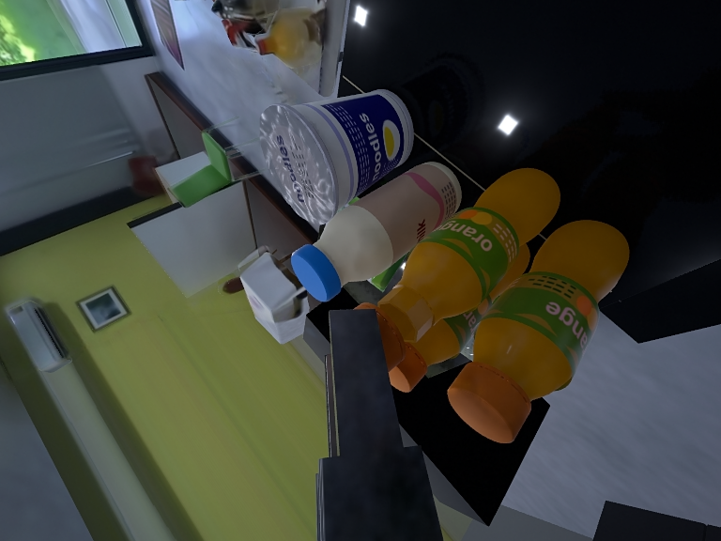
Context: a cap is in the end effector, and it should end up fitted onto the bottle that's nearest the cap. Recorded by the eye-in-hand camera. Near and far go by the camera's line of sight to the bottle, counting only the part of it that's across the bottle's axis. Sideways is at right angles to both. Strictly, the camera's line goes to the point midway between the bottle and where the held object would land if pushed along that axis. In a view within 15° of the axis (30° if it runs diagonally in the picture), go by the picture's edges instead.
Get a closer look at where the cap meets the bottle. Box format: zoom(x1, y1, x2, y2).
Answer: zoom(330, 270, 450, 390)
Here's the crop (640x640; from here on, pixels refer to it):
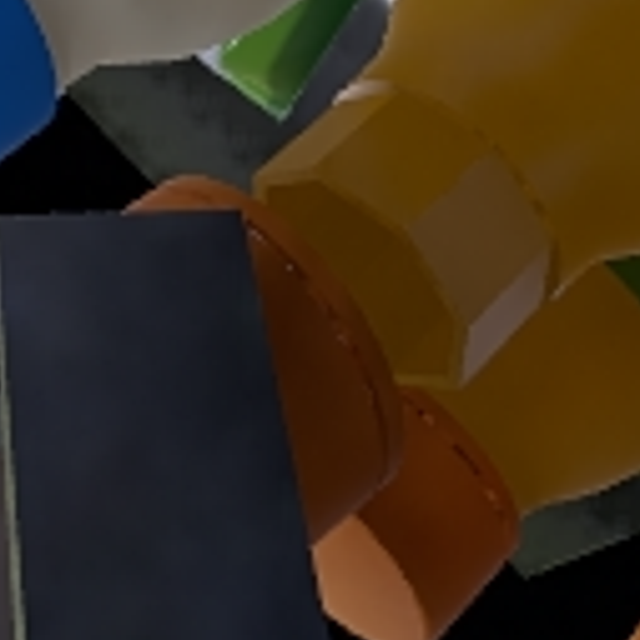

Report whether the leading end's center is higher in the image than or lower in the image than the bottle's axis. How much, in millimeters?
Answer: Higher, 1.9 mm

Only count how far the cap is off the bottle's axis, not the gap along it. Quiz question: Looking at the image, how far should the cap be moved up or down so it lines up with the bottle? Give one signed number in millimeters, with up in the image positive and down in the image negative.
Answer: -1.9 mm
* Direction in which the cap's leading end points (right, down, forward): [0.74, -0.43, 0.51]
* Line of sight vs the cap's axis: 62.6 degrees
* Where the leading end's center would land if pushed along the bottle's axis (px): (347, 258)

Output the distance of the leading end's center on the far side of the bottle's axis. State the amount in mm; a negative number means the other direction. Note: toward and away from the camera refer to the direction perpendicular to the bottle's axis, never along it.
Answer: -2.0
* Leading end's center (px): (269, 332)
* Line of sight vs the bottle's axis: 63.1 degrees

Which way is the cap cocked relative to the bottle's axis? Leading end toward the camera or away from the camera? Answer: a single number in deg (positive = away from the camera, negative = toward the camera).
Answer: 4.3
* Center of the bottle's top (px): (354, 280)

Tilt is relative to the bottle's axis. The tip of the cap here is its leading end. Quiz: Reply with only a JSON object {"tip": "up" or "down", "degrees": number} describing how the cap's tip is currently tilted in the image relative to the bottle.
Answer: {"tip": "down", "degrees": 5.2}

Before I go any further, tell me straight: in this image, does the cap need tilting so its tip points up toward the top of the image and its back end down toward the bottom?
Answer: Yes
